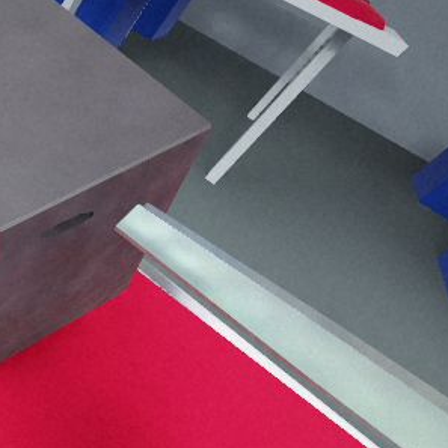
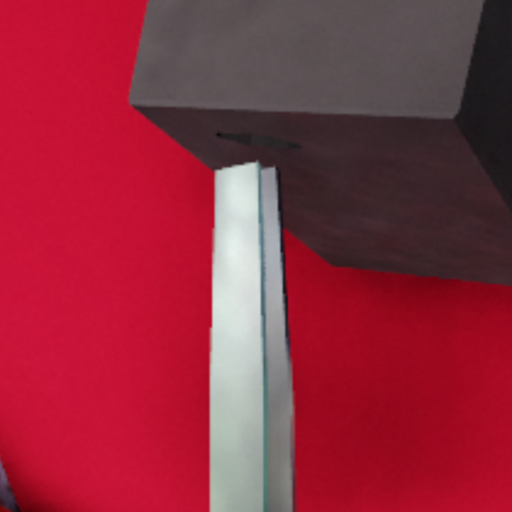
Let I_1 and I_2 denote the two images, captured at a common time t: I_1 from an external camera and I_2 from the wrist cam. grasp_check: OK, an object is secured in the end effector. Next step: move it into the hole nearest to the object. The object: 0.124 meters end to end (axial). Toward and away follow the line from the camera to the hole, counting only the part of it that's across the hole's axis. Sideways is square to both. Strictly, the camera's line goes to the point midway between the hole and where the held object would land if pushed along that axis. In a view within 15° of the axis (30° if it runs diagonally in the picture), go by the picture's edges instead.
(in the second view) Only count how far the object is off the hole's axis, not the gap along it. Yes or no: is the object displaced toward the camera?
Yes
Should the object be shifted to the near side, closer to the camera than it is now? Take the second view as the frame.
No
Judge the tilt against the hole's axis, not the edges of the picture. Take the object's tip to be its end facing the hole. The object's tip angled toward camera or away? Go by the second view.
away
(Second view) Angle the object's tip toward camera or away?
toward
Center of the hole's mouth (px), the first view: (67, 224)
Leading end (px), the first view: (129, 214)
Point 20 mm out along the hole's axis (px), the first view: (165, 344)
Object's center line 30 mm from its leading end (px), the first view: (383, 395)
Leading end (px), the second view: (247, 167)
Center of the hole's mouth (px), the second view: (258, 140)
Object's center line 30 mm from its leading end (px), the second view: (251, 448)
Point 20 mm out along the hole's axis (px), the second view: (222, 313)
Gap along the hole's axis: 6 mm
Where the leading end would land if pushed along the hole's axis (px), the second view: (259, 110)
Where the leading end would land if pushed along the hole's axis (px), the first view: (99, 183)
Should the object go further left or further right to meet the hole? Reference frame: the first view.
left
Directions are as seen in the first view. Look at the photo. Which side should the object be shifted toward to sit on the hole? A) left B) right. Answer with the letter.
A
